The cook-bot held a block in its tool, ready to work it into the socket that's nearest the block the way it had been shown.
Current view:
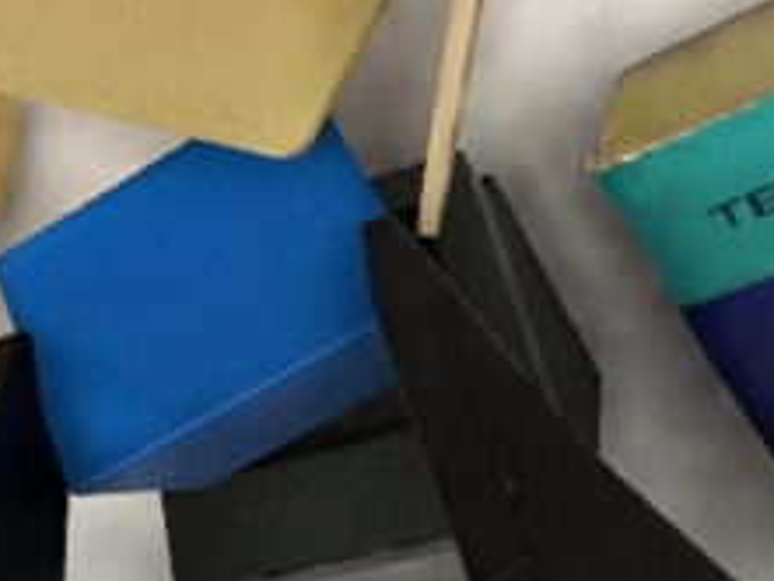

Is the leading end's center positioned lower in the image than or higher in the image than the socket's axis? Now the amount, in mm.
2 mm lower
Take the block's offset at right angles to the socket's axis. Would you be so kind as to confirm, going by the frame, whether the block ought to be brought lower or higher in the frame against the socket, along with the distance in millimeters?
Higher, 2 mm
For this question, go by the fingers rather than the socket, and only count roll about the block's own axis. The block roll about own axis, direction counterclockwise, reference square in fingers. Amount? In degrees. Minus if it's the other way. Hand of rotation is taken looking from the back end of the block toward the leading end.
13
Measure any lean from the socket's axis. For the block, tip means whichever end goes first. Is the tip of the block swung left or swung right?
It's swung left.
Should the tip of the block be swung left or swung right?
It should be swung right.
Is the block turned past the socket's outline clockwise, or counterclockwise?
counterclockwise
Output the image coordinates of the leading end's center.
[264, 321]
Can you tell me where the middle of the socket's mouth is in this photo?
[327, 337]
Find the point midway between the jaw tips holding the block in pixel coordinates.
[207, 288]
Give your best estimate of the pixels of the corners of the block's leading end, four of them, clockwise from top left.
[118, 285], [320, 165], [432, 363], [203, 490]
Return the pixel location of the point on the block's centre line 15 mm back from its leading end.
[229, 299]
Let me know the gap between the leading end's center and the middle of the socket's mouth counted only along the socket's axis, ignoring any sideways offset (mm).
24
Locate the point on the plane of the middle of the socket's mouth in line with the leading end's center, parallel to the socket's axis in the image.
[314, 353]
